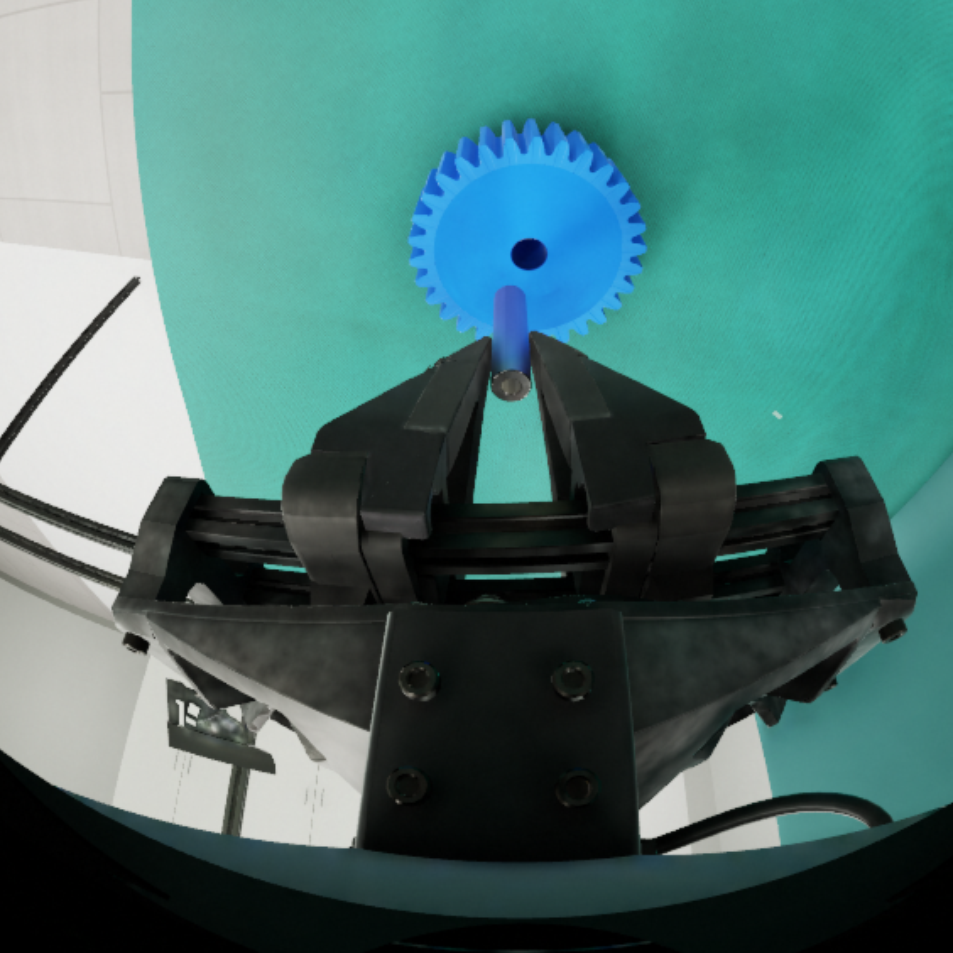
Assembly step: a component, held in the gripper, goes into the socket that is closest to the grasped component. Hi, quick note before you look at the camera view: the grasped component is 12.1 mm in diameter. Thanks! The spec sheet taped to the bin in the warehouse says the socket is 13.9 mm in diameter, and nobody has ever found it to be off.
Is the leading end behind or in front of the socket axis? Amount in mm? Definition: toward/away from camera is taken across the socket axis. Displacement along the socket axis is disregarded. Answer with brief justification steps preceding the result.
Leading end at (510, 298), socket at (529, 254)
Gap along the axis ≈ 19.9 mm
Pushed straight in, it lands at (508, 272)
Its miss has a component of 16.3 px away from the viewer
Scale that way ≈ 2.15 px/mm
Offset = 16.3 / 2.15 = 7.6 mm
So: 7.6 mm behind

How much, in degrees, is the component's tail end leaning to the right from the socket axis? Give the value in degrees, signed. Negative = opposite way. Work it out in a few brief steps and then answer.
Leading end at (510, 298)
50 mm back along its center line: (511, 379)
If it were straight, that would be at (514, 388)
The difference has a component of 2.7 px to the left
At about 3.35 px/mm, that's 2.7 / 3.35 = 0.8 mm
Its tail end leans asin(0.8 / 50) = 1° that way, so its leading end points to the right
So: -1

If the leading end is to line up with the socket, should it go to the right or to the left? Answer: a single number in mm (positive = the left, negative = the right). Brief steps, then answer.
Leading end at (510, 298), socket at (529, 254)
Gap along the axis ≈ 19.9 mm
Pushed straight in, it lands at (508, 272)
Its miss has a component of 22.2 px to the left
Scale that way ≈ 2.46 px/mm
Offset = 22.2 / 2.46 = 9.0 mm
So: -9.0

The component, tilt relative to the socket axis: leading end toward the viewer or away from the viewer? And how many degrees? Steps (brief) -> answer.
If it were straight, the component would be seen about 33° from end-on
It's seen about 29° from end-on
Its tail end leans 33 - 29 = 4° toward the viewer, so its leading end points away from the viewer
So: 4° away
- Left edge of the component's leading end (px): (494, 300)
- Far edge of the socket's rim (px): (530, 269)
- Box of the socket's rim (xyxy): [512, 239, 546, 269]
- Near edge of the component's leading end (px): (508, 284)
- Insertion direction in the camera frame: [0.01, -0.62, 0.79]
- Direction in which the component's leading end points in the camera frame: [0.03, -0.56, 0.83]
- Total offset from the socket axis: 11.8 mm
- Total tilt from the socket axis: 4°
